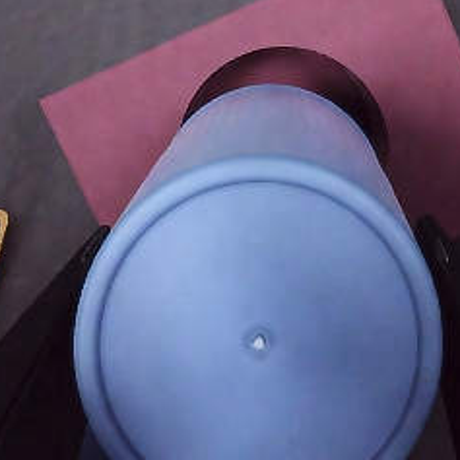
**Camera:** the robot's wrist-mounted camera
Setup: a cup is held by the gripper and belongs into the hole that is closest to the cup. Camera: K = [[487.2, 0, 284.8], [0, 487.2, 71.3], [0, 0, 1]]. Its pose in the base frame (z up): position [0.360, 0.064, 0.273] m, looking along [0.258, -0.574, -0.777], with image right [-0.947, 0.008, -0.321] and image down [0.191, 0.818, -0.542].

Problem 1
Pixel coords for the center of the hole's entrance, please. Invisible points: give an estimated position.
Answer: (283, 152)
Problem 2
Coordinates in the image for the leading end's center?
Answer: (270, 197)
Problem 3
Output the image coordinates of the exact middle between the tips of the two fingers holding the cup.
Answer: (263, 239)
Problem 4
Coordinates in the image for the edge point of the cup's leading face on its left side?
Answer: (157, 197)
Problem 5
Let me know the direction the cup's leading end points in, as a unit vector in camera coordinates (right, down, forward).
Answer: [-0.01, 0.05, 1.00]
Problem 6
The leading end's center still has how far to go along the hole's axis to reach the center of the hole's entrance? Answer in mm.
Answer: Hard to tell when looking along the axis: probably 12 to 33 mm. A look from the side would settle it.
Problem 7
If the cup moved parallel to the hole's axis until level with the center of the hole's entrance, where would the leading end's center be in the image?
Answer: (271, 183)
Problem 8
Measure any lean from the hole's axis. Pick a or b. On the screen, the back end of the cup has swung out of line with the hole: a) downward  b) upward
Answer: b
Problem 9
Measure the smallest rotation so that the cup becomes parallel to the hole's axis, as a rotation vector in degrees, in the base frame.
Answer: [-6, 0, -2]
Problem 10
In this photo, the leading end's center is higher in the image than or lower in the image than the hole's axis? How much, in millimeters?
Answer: 12.8 mm lower
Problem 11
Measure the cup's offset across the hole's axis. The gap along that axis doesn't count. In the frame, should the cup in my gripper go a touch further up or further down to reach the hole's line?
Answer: up
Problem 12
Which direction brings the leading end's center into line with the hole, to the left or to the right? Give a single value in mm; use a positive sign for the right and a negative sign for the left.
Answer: 4.9
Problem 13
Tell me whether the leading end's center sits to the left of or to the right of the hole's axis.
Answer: left
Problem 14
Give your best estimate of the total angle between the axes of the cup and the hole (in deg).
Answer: 6.2
